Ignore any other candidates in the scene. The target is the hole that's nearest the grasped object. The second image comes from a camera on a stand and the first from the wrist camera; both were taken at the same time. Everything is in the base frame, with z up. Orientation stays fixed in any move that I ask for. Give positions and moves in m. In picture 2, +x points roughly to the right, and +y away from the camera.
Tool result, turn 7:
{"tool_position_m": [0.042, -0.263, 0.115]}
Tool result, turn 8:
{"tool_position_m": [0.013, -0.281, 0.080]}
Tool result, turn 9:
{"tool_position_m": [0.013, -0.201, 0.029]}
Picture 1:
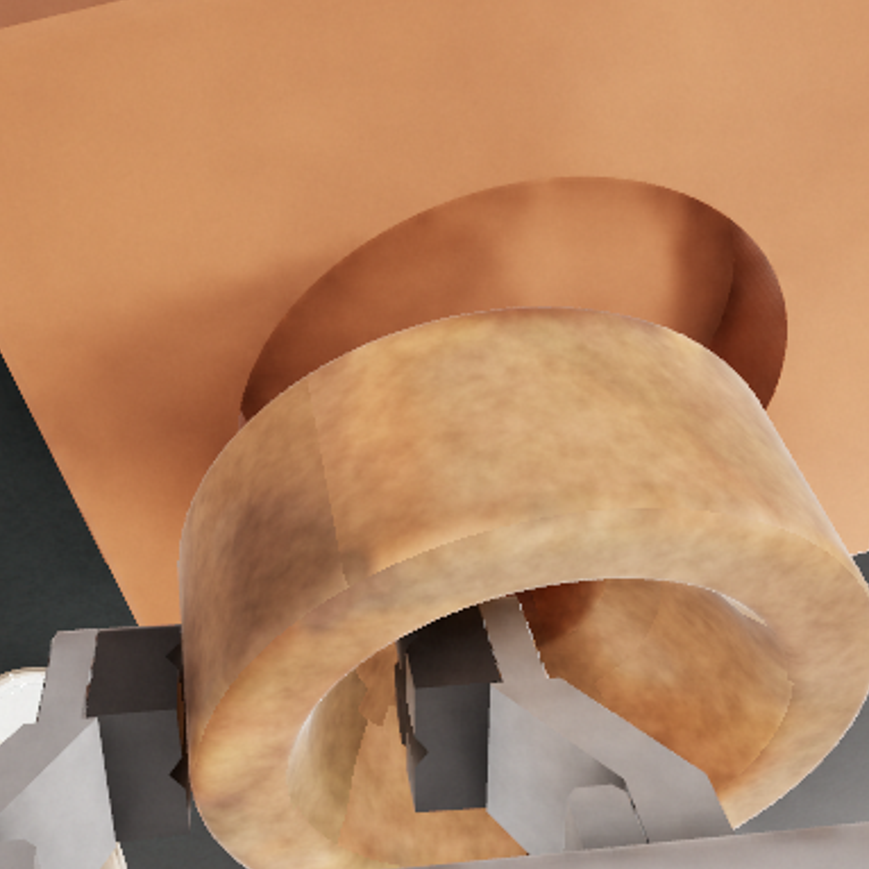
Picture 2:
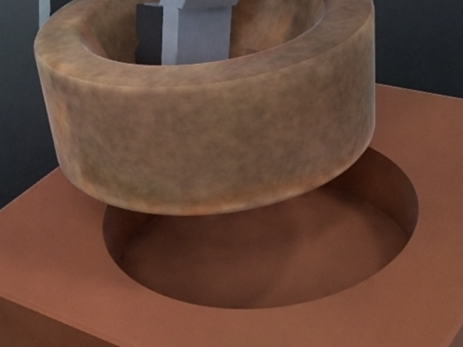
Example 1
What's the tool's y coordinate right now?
-0.201
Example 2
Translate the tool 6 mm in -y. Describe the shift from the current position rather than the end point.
[0.000, -0.006, 0.000]
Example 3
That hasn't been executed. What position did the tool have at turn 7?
[0.042, -0.263, 0.115]
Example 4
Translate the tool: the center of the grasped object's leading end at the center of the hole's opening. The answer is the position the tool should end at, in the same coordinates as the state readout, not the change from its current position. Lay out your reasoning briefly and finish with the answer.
Now at [0.013, -0.201, 0.029]
Move by [0.009, -0.006, -0.019]
x: 0.013 + 0.009 = 0.022
y: -0.201 - 0.006 = -0.207
z: 0.029 - 0.019 = 0.010
=> [0.022, -0.207, 0.010]
